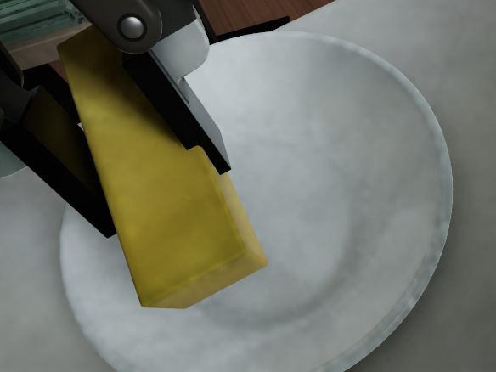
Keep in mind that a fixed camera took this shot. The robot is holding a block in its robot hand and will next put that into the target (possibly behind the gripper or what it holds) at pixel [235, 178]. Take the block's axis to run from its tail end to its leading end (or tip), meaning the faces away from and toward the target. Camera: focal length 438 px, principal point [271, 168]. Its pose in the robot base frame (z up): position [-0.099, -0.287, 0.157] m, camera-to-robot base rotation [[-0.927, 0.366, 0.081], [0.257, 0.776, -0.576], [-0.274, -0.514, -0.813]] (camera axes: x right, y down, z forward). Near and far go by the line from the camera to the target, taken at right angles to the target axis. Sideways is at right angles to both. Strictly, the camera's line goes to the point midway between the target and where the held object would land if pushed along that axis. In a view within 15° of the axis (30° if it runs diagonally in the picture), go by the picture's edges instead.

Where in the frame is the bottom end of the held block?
[177, 166]

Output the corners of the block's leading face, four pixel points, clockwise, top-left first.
[102, 87], [172, 48], [271, 265], [183, 310]

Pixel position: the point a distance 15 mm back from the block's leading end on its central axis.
[155, 151]

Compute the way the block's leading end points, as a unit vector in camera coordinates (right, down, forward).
[0.22, 0.29, 0.93]

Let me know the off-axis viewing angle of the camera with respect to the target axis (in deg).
37

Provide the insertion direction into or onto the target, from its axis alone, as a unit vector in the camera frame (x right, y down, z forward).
[0.27, 0.51, 0.81]

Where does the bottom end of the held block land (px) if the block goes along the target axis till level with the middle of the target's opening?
[193, 185]

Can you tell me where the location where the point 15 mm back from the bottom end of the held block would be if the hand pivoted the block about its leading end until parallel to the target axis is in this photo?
[154, 140]

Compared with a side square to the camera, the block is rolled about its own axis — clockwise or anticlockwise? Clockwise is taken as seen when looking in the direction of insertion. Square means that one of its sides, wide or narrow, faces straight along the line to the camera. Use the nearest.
Clockwise

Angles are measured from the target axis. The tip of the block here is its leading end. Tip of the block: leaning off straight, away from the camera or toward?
Away

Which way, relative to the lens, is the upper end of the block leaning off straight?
Toward the lens

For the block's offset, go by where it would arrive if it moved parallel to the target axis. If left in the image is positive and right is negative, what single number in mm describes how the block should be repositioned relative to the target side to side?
-12.5 mm

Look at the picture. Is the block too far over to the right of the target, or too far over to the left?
left

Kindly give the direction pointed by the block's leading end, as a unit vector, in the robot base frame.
[-0.03, -0.26, -0.97]

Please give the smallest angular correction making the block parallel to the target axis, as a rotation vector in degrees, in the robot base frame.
[15, -2, 0]
